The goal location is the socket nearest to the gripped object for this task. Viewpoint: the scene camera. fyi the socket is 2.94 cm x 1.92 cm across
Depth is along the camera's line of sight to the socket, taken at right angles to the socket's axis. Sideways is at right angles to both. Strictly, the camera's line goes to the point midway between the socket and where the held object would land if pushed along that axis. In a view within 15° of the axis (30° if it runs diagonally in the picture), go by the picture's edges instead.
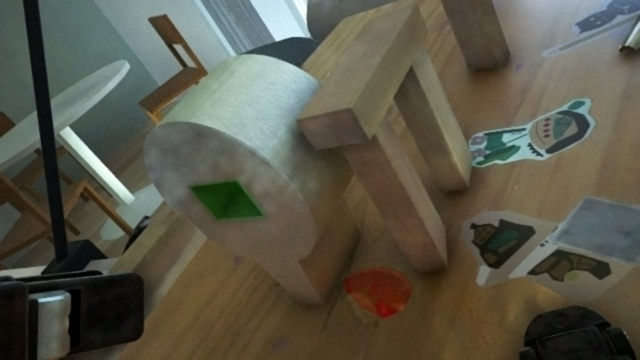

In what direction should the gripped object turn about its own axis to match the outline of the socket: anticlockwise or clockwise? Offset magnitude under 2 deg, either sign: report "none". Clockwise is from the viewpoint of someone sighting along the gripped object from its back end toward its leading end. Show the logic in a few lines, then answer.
Across its leading end, its midline runs from [166, 216] to [192, 241]
Matched to the socket, that would run from [167, 215] to [190, 241]
So it's rolled about 8° anticlockwise
=> clockwise

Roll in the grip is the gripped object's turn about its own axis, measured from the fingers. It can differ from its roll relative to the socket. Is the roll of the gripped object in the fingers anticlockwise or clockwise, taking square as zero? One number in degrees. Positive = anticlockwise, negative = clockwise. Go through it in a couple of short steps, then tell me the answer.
Across its leading end, its midline runs from [166, 216] to [192, 241]
Square in the fingers, that would run from [167, 215] to [190, 241]
So it's rolled about 8° anticlockwise
=> 8

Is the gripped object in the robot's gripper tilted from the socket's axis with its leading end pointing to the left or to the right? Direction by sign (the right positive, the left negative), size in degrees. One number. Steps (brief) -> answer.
Leading end at [179, 228]
50 mm back along its center line: [89, 340]
If it were straight, that would be at [90, 340]
The difference has a component of 0.5 px to the left
At about 3.08 px/mm, that's 0.5 / 3.08 = 0.2 mm
Its back end leans asin(0.2 / 50) = 0° that way
=> 0

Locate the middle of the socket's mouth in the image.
[226, 201]

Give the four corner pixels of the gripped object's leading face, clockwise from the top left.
[151, 220], [181, 211], [208, 237], [177, 244]

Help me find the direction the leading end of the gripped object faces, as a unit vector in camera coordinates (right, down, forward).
[0.42, -0.68, 0.60]

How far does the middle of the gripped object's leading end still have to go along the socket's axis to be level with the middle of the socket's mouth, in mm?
20.2 mm

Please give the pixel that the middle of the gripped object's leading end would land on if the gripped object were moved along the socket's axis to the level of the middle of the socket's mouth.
[208, 193]

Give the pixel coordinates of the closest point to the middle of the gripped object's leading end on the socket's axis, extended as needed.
[198, 238]

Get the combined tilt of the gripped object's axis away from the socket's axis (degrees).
0 deg
